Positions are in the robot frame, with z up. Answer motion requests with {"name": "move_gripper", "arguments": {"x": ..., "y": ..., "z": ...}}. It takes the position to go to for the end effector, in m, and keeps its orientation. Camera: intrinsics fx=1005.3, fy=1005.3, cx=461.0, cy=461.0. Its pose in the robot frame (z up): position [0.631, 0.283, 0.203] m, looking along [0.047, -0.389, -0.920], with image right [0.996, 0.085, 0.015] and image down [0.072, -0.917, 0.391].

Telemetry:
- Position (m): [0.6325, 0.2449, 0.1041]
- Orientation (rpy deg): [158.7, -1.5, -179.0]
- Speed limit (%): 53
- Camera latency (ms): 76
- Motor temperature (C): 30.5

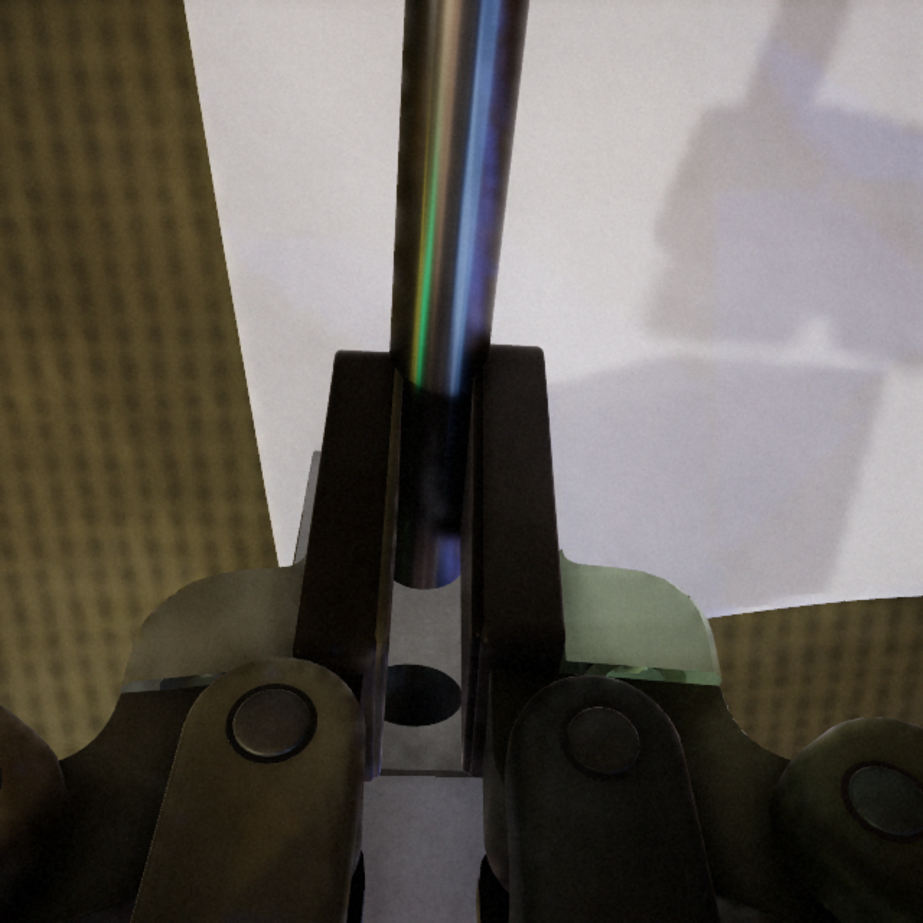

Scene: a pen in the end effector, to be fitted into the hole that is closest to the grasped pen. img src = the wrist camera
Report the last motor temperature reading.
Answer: 30.5 C
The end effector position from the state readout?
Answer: [0.6325, 0.2449, 0.1041]
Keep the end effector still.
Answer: {"name": "move_gripper", "arguments": {"x": 0.6325, "y": 0.2449, "z": 0.1041}}
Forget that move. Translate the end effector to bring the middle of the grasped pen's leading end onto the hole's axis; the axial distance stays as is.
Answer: {"name": "move_gripper", "arguments": {"x": 0.6324, "y": 0.2449, "z": 0.1076}}
